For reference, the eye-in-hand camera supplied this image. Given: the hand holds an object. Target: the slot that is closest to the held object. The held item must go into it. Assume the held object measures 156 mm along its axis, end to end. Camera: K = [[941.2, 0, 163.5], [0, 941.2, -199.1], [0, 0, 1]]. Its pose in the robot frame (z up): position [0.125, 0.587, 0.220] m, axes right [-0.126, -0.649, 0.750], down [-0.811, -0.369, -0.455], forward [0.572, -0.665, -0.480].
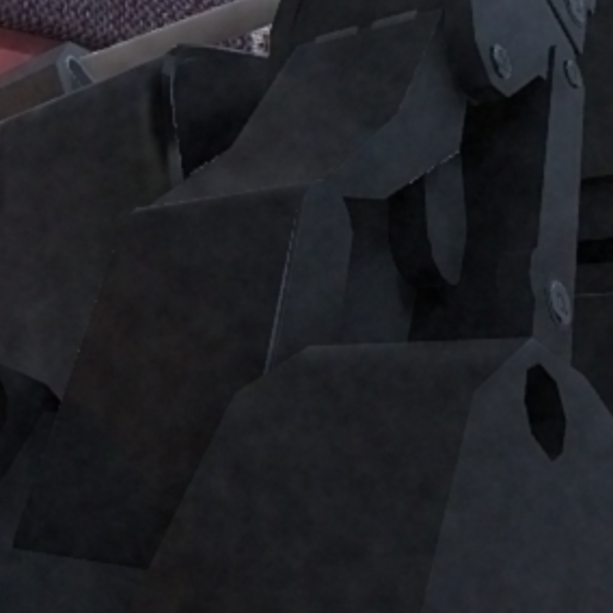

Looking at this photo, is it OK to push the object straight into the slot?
Not yet. Tilt the object's back end 3° up in the image and 4° away from the camera, pivoting on its leading end. Shift the object 2 mm away from the camera. Then slide it straight in.

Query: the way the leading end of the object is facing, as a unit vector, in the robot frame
[0.08, -0.04, -1.00]

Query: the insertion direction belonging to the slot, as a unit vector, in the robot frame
[0.00, 0.00, -1.00]

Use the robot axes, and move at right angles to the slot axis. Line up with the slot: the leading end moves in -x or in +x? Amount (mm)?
1 mm +x

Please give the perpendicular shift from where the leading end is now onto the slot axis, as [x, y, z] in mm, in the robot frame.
[0.7, -1.7, 0.0]

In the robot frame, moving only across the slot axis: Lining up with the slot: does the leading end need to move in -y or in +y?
-y

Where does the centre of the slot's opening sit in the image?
[80, 74]

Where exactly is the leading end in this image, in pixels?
[88, 71]

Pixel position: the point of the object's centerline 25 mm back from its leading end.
[158, 46]

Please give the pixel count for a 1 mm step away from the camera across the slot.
2.5

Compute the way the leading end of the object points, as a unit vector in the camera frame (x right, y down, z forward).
[-0.73, 0.40, 0.55]

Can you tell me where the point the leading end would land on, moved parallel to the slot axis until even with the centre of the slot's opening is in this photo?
[76, 76]
